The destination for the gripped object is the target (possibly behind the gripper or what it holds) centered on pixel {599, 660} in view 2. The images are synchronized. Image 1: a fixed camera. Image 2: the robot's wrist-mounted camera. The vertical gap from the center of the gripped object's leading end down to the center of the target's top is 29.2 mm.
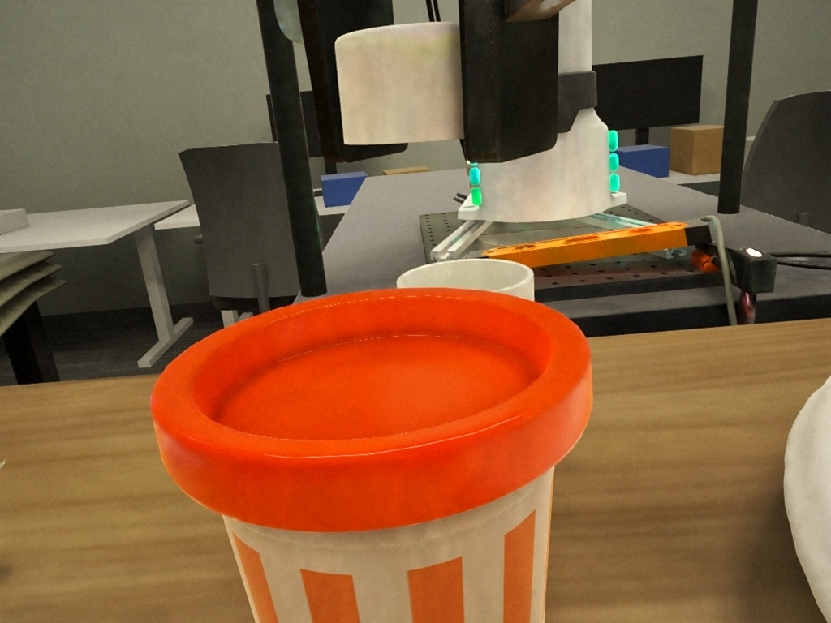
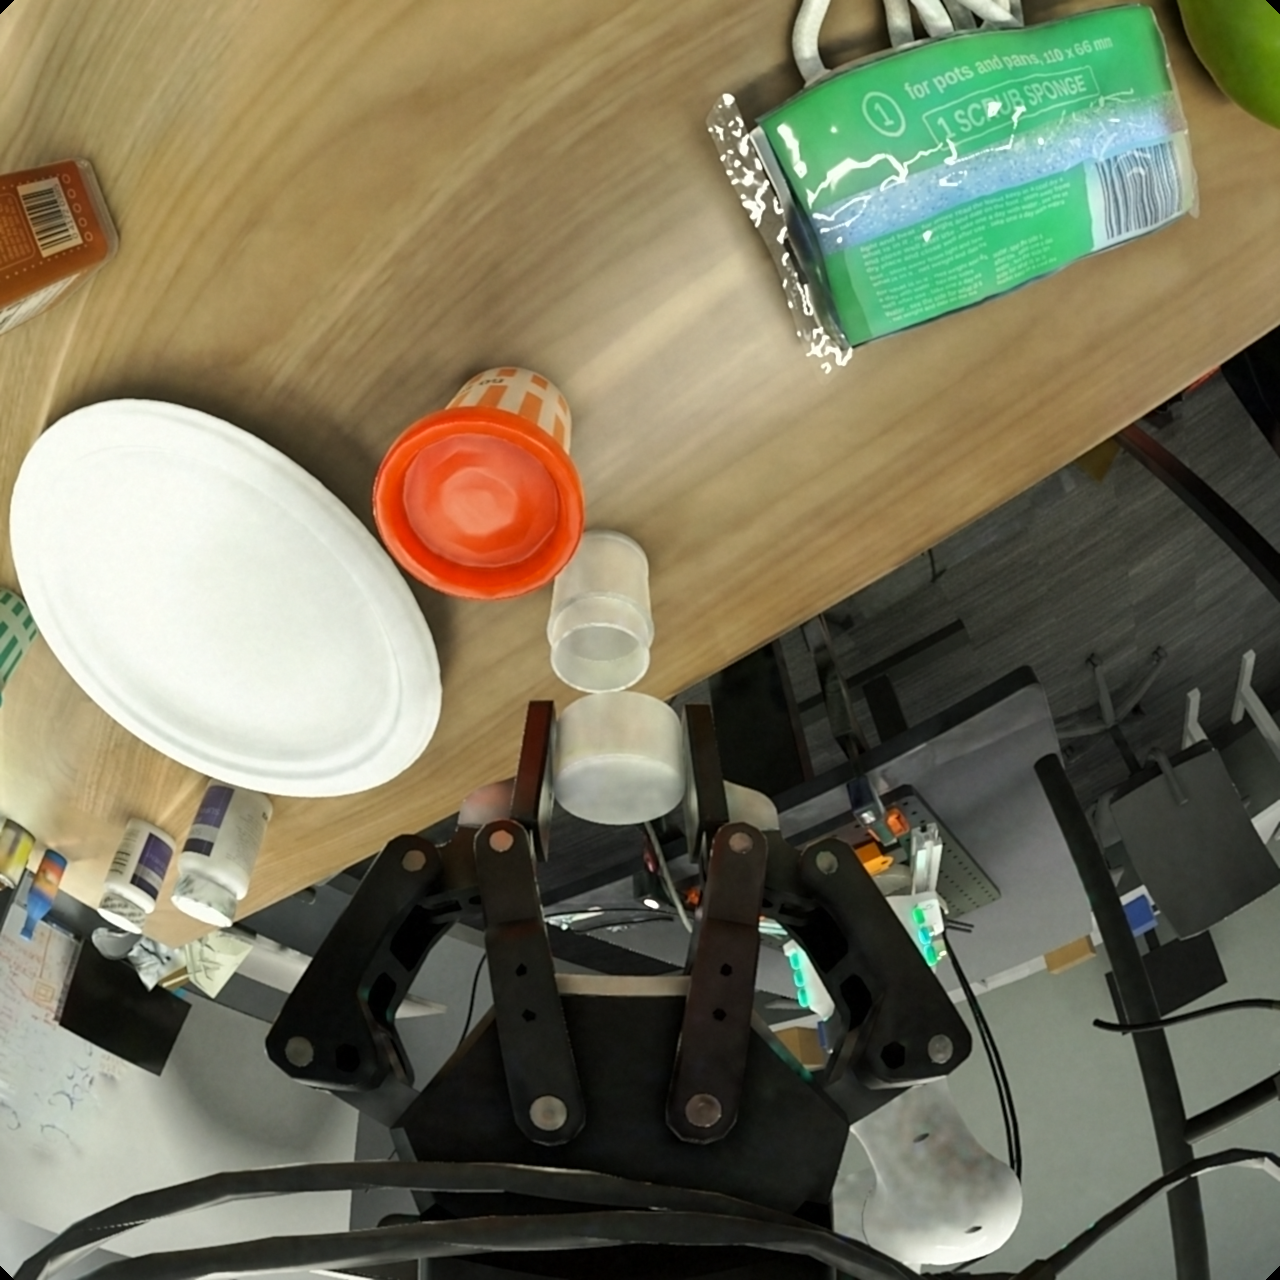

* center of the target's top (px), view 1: (464, 274)
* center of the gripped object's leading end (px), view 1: (424, 138)
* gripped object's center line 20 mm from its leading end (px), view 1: (417, 32)
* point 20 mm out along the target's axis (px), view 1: (458, 182)
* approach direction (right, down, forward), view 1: [0.09, 0.94, 0.33]
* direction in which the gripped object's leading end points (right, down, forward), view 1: [0.07, 0.95, 0.31]
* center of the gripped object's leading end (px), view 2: (618, 730)
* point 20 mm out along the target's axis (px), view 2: (598, 711)
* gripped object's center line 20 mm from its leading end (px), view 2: (618, 796)
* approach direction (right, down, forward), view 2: [-0.02, -0.68, 0.73]
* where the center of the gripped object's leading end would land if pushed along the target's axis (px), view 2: (618, 653)
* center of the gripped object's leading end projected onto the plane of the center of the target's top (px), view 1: (435, 275)
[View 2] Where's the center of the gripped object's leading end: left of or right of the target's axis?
right
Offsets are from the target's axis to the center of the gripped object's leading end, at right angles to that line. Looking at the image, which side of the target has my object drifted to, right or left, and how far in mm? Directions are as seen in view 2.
Right, 5.5 mm
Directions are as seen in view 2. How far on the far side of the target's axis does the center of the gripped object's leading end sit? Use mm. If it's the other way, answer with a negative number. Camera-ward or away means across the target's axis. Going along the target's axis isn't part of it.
-3.3
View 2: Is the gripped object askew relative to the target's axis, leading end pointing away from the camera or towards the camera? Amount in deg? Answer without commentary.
towards, 1°
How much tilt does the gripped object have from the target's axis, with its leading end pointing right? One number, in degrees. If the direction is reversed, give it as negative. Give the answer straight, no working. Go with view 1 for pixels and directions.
-1
